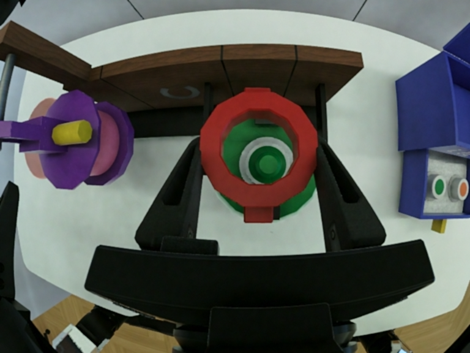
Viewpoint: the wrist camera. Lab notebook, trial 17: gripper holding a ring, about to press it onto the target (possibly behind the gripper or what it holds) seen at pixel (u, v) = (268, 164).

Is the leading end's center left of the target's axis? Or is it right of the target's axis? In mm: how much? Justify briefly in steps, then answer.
Leading end at [258, 151], target at [268, 164]
Gap along the axis ≈ 42.0 mm
Pushed straight on, it lands at [257, 155]
Its miss has a component of 10.8 px left
Scale that way ≈ 1.31 px/mm
Offset = 10.8 / 1.31 = 8.2 mm
Answer: Left, 8.2 mm
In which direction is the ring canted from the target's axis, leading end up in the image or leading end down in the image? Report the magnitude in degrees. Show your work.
Leading end at [258, 151]
10 mm back along its center line: [259, 147]
If it were straight, that would be at [258, 150]
The difference has a component of 3.3 px up in the image
At about 1.89 px/mm, that's 3.3 / 1.89 = 1.7 mm
Its back end leans asin(1.7 / 10) = 10° that way, so its leading end points down in the image
Answer: Down, 10 degrees
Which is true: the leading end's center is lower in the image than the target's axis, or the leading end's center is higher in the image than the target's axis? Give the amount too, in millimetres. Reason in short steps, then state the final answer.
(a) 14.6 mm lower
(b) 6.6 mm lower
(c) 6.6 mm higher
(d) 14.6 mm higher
Leading end at [258, 151], target at [268, 164]
Gap along the axis ≈ 42.0 mm
Pushed straight on, it lands at [257, 155]
Its miss has a component of 8.7 px up in the image
Scale that way ≈ 1.32 px/mm
Offset = 8.7 / 1.32 = 6.6 mm
Answer: c
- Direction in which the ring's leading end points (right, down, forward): [0.04, 0.13, 0.99]
